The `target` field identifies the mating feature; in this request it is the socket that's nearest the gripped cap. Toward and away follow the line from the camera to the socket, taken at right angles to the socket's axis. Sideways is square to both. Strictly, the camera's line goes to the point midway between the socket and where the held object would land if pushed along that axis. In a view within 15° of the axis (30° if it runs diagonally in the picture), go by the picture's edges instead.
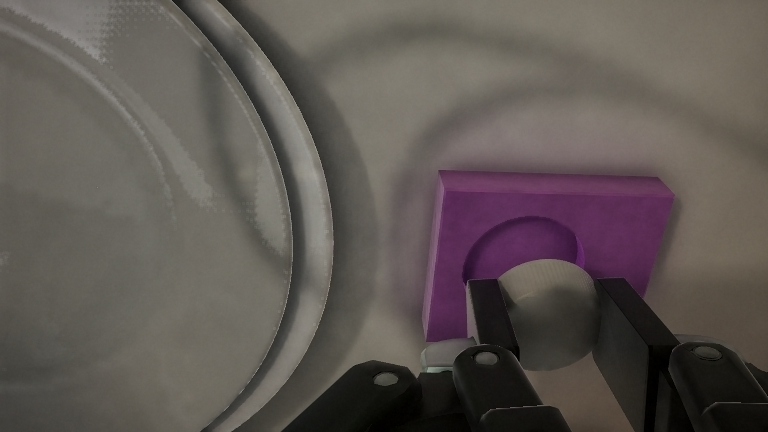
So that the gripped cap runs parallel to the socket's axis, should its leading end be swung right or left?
left

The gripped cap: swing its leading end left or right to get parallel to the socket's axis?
left

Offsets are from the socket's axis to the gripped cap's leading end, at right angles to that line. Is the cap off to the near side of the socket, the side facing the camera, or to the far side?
near

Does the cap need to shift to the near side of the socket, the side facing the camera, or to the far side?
far
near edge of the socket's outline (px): (502, 222)
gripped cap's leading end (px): (539, 305)
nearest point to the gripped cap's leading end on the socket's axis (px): (541, 310)
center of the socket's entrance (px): (523, 270)
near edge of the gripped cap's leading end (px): (520, 263)
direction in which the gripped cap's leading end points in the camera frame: [-0.04, -0.53, 0.84]
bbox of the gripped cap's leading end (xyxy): [481, 258, 596, 347]
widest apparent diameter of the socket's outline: 125 px
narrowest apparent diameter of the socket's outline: 100 px

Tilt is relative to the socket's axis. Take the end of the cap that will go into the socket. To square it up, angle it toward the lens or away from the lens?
Away from the lens

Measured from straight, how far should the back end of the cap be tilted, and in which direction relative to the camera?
3°, toward the camera
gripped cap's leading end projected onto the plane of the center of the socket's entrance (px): (521, 264)
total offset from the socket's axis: 2.0 mm
